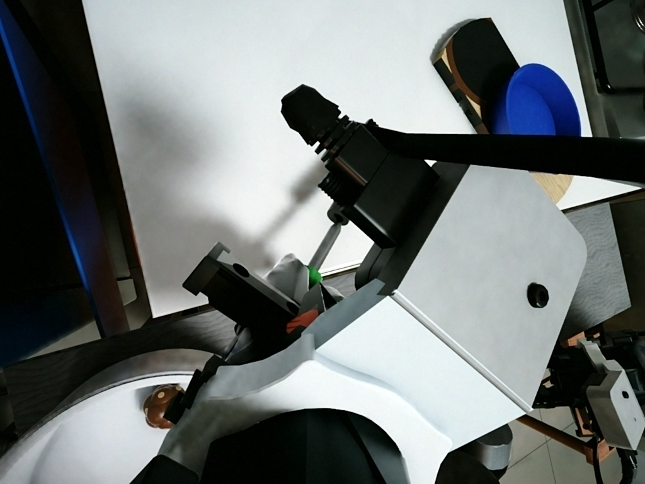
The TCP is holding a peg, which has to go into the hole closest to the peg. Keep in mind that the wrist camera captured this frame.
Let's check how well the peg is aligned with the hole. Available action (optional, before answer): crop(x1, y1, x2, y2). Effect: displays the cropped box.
crop(290, 190, 390, 290)
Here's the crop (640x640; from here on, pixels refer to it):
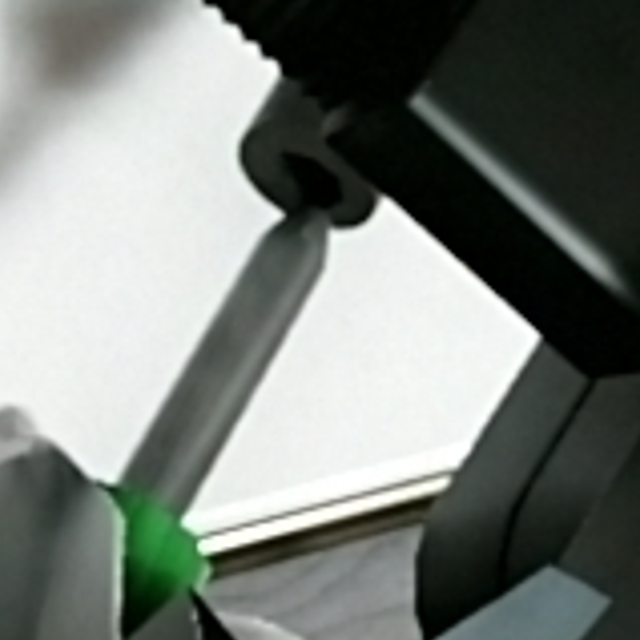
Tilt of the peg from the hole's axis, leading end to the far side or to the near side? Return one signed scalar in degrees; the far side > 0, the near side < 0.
0
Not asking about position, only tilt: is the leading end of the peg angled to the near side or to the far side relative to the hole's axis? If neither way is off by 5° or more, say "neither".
neither
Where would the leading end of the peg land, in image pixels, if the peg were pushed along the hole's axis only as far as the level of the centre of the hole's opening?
[321, 201]
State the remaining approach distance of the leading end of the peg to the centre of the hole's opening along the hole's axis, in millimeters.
1.8 mm
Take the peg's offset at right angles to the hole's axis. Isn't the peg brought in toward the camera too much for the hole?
No
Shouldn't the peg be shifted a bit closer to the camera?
Yes
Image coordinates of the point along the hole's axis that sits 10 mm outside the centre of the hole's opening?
[261, 255]
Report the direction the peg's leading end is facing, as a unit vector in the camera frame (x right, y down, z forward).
[0.45, -0.77, 0.45]
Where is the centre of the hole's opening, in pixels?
[305, 180]
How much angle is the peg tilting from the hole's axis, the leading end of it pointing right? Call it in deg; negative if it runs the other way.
1
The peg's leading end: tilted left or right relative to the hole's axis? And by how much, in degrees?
1° right
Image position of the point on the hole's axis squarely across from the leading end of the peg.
[297, 194]
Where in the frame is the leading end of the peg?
[314, 214]
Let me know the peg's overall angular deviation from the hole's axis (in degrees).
1
